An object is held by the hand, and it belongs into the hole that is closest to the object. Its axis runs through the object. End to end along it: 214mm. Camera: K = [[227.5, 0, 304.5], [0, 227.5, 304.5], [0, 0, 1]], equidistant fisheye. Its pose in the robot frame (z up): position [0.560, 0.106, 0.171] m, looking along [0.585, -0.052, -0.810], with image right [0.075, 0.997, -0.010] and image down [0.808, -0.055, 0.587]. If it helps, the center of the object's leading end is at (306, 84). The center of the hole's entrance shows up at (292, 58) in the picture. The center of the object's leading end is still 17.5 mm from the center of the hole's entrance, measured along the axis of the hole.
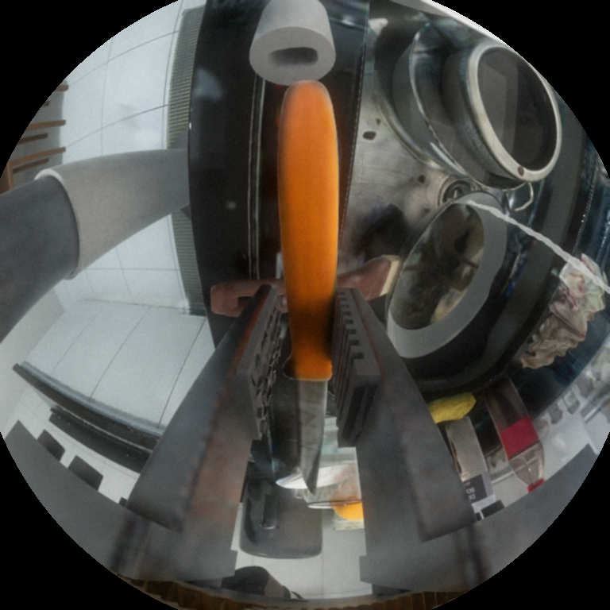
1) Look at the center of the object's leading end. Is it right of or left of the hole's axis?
right

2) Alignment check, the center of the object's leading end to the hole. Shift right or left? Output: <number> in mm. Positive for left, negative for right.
4.7

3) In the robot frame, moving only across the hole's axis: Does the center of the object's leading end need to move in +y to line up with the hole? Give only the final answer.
no
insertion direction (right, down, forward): [-0.01, -1.00, -0.07]
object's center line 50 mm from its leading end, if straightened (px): (309, 227)
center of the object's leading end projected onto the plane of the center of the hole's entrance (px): (305, 58)

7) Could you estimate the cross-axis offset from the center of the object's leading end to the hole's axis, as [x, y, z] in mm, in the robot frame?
[-0.4, -4.7, 0.2]
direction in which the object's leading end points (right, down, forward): [-0.02, -0.94, -0.34]

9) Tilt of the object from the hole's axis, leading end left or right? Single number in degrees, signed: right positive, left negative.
-1

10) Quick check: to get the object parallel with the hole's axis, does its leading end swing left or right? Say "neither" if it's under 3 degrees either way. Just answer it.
neither

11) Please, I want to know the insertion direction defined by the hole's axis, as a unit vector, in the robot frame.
[-0.85, 0.05, -0.53]

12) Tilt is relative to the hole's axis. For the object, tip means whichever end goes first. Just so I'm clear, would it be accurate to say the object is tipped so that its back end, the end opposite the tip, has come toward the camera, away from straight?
No

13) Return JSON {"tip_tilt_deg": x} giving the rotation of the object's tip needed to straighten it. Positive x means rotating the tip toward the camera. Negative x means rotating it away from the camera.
{"tip_tilt_deg": -16}

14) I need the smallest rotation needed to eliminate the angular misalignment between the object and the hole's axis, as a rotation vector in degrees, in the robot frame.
[-1, -16, 0]
